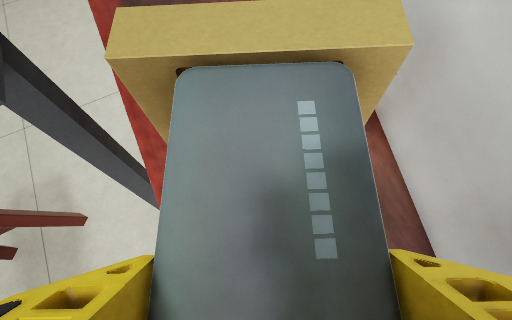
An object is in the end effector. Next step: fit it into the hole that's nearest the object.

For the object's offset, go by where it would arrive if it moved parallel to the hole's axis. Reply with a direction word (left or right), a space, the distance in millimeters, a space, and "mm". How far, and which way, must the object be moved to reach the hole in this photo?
left 2 mm
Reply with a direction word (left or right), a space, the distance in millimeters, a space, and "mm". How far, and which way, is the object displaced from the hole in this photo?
right 2 mm
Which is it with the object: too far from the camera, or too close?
Too close to the camera, 5 mm.
